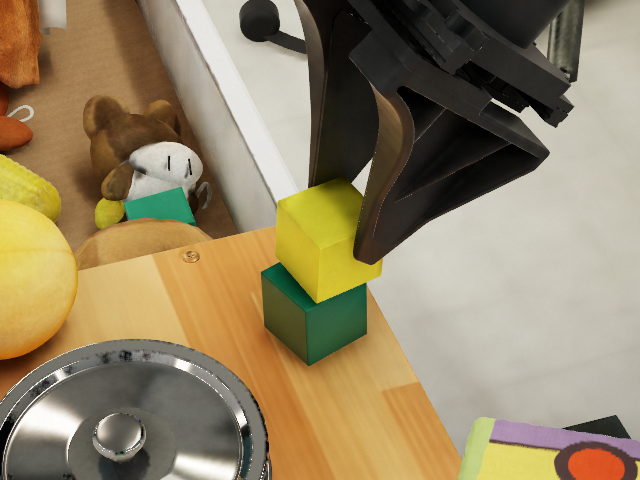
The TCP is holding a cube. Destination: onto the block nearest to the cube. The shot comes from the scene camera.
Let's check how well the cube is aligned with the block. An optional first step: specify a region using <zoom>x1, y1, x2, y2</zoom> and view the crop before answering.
<zoom>170, 150, 400, 380</zoom>
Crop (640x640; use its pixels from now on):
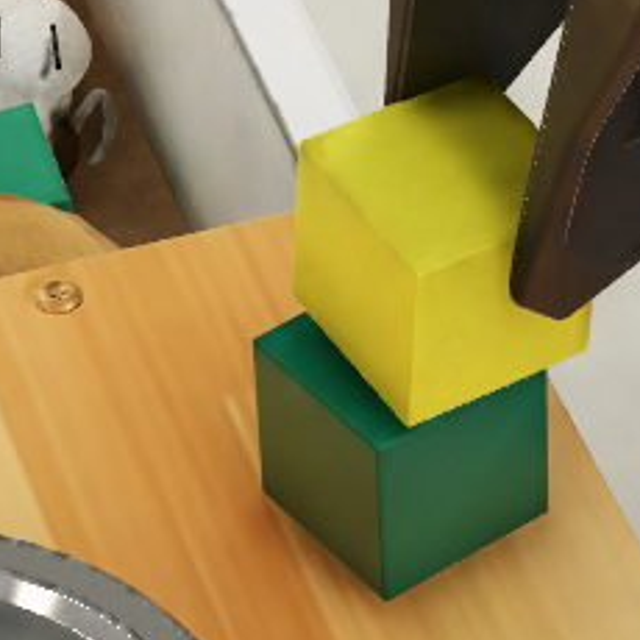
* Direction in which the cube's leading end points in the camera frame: [-0.05, 0.72, 0.69]
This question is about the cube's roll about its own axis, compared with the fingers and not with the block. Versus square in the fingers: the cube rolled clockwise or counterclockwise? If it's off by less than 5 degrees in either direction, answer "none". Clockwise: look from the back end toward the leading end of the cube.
none
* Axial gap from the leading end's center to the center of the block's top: 2 mm
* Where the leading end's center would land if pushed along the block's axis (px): (440, 334)
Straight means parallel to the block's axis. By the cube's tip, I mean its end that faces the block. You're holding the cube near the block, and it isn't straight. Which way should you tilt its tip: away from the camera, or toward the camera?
toward
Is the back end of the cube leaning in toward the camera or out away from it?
toward
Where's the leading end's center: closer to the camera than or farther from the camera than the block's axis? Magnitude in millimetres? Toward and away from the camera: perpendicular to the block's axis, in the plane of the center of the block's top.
Farther, 2 mm
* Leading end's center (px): (439, 323)
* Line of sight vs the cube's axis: 45 degrees
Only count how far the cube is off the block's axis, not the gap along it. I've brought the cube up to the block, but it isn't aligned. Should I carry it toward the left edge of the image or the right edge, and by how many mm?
The left edge, 6 mm
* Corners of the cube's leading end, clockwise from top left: (290, 295), (470, 220), (590, 351), (407, 430)
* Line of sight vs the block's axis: 48 degrees
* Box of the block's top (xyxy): [248, 247, 550, 450]
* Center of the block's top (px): (398, 347)
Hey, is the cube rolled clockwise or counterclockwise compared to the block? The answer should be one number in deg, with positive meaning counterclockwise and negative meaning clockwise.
-4
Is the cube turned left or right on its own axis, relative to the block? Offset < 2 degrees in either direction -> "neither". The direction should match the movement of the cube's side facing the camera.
Left
